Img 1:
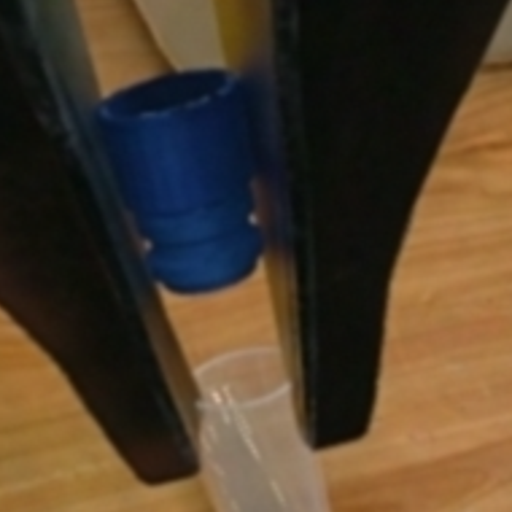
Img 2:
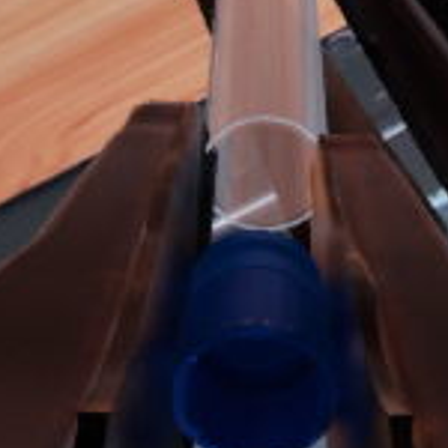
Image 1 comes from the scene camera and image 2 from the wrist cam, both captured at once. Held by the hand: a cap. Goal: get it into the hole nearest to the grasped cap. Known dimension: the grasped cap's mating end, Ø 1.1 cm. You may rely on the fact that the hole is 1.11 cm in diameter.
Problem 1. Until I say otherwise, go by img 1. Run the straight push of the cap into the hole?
No. Shift the cap 0.6 mm right and 2.7 mm away from the camera. Then slide it straight in.
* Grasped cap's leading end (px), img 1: [210, 273]
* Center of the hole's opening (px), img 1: [242, 376]
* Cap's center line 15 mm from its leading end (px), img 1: [170, 112]
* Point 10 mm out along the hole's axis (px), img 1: [220, 285]
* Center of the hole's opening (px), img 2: [264, 175]
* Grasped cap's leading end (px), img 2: [256, 275]
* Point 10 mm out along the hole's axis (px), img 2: [264, 233]
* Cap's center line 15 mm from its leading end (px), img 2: [254, 383]
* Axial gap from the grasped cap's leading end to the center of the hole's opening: 12.4 mm
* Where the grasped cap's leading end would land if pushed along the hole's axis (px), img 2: [257, 200]
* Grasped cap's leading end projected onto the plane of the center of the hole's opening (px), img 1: [238, 390]
